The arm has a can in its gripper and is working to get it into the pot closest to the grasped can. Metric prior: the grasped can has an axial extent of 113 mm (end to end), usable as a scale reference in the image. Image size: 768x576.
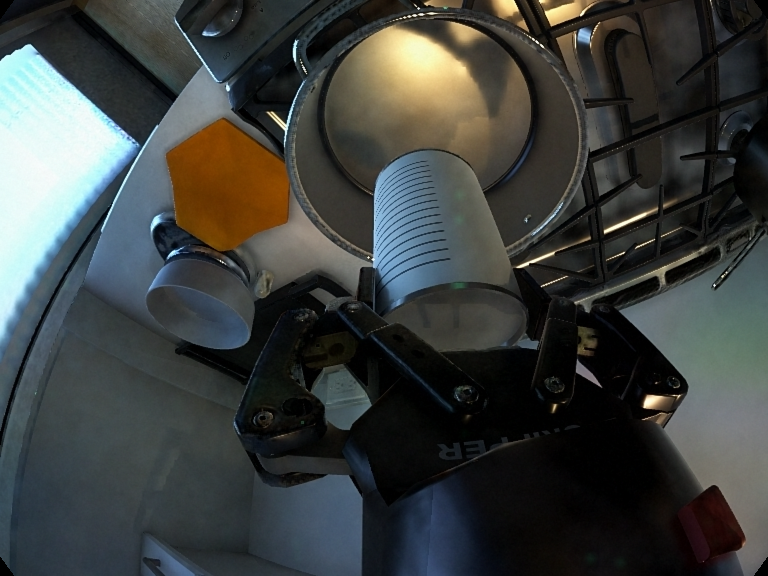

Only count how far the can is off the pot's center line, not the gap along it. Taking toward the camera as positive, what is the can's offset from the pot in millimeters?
-10.9 mm
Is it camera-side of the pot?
No.
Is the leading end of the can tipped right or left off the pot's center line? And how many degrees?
Left, 1°
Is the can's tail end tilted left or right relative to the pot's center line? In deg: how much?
Right, 1°
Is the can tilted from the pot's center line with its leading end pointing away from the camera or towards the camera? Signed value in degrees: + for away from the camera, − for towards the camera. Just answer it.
+1
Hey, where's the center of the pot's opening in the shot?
(444,170)
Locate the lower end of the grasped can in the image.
(427,194)
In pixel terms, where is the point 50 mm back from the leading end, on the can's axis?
(436,243)
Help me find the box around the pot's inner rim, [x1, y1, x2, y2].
[292, 16, 583, 270]
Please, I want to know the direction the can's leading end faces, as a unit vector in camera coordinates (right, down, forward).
[-0.01, -0.78, 0.63]
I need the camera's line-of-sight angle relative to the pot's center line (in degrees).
32°
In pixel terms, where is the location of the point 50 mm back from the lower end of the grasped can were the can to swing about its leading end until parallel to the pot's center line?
(434,244)
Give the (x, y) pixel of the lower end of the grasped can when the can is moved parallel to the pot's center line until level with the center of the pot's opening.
(425,187)
